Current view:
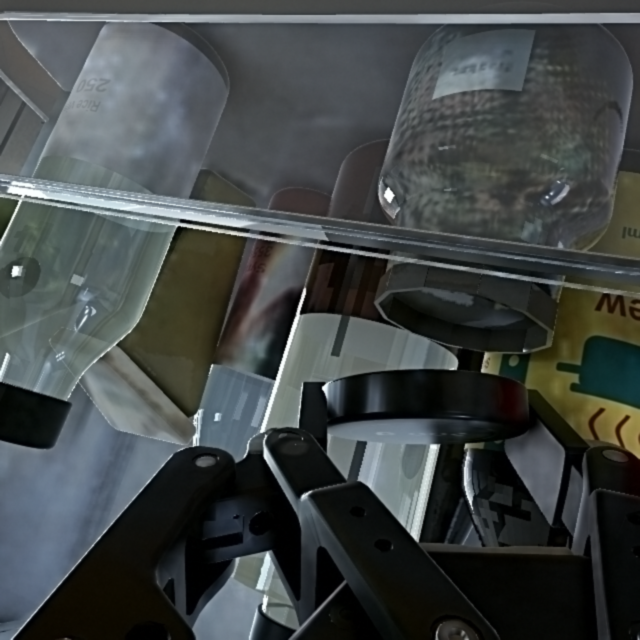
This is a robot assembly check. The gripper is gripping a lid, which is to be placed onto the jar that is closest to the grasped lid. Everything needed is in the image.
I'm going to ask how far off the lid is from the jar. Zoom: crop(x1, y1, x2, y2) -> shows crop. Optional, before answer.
crop(220, 210, 560, 550)
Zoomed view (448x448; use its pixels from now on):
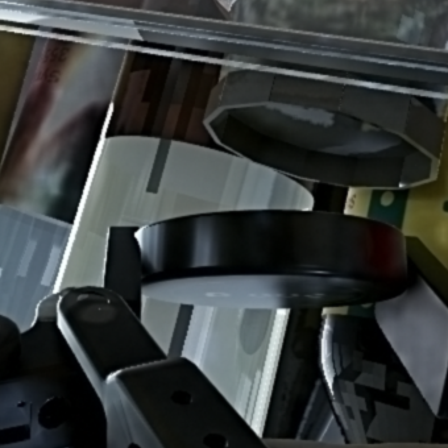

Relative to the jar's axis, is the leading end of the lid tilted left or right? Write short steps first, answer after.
Leading end at [264, 240]
10 mm back along its center line: [265, 285]
If it were straight, that would be at [253, 283]
The difference has a component of 12.4 px right
At about 4.68 px/mm, that's 12.4 / 4.68 = 2.6 mm
Its back end leans asin(2.6 / 10) = 15° that way, so its leading end points left
=> left

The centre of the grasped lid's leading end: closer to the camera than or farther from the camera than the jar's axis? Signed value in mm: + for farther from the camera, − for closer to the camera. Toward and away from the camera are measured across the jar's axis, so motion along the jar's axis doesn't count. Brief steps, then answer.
Leading end at [264, 240], jar at [315, 151]
Gap along the axis ≈ 22.1 mm
Pushed straight on, it lands at [287, 148]
Its miss has a component of 3.9 px farther from the camera
Scale that way ≈ 1.34 px/mm
Offset = 3.9 / 1.34 = 2.9 mm
=> 2.9

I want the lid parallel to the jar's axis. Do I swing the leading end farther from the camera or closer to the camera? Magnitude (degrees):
closer, 1°

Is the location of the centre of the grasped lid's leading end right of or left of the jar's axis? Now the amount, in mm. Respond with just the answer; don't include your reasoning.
left, 6.3 mm

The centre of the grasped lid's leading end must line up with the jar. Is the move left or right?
right
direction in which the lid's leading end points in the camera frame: [0.03, -0.95, 0.32]
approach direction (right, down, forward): [0.29, -0.92, 0.25]
